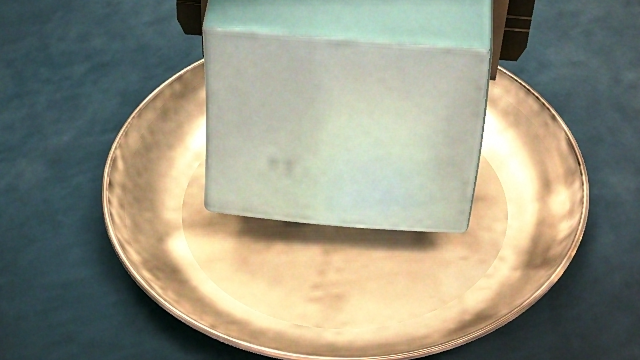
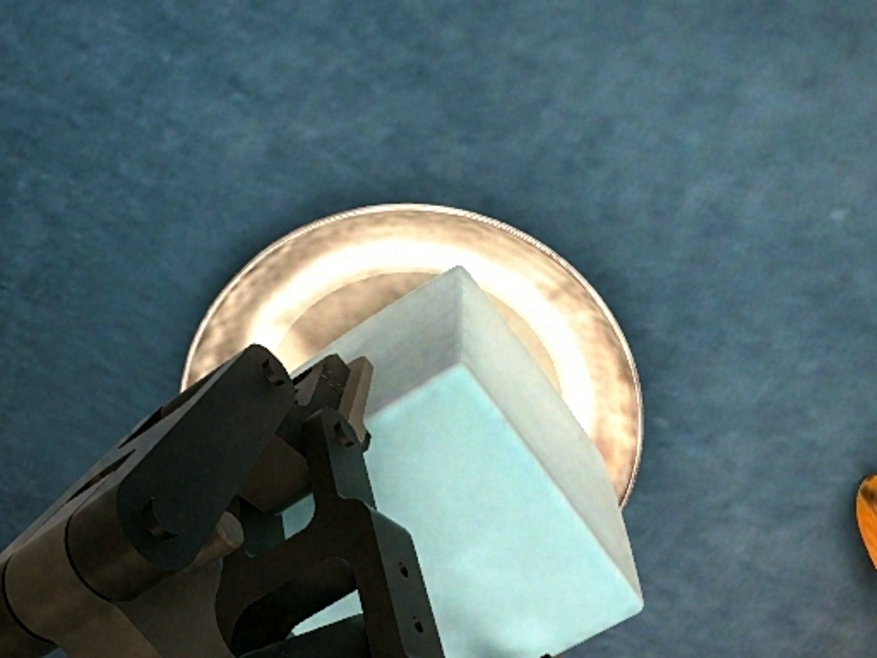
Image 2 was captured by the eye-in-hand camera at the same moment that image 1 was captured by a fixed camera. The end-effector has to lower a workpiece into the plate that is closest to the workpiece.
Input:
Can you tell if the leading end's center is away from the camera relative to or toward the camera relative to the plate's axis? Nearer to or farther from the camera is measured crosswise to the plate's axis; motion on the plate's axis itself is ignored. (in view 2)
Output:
Toward

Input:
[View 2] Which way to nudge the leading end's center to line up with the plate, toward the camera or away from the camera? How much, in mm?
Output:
Away, 7 mm

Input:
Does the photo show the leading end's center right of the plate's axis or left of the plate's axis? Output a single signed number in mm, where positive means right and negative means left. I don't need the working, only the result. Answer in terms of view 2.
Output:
6

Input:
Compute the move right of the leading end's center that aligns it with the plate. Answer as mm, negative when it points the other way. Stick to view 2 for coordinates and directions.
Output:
-6

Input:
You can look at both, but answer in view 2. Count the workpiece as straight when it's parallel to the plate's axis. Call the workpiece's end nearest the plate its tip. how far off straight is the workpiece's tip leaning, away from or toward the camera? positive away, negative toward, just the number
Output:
-3°

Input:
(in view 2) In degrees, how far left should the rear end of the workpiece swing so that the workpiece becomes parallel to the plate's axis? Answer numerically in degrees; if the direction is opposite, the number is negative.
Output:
-1
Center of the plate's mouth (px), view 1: [344, 175]
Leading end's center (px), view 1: [341, 139]
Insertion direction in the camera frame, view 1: [0.01, 0.73, 0.68]
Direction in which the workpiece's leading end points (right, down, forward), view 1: [-0.03, 0.69, 0.72]
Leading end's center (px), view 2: [432, 423]
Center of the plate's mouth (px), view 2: [409, 436]
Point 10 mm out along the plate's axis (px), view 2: [407, 451]
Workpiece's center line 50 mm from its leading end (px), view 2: [422, 523]
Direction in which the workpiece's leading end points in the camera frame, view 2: [0.04, -0.35, 0.94]
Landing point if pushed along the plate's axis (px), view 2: [432, 416]
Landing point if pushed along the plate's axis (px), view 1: [341, 152]

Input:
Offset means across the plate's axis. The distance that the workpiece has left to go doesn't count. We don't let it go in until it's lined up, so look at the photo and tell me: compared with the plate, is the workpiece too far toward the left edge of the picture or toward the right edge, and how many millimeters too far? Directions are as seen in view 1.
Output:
Toward the left edge, 1 mm

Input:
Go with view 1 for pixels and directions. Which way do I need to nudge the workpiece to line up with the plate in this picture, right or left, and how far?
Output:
Right, 1 mm
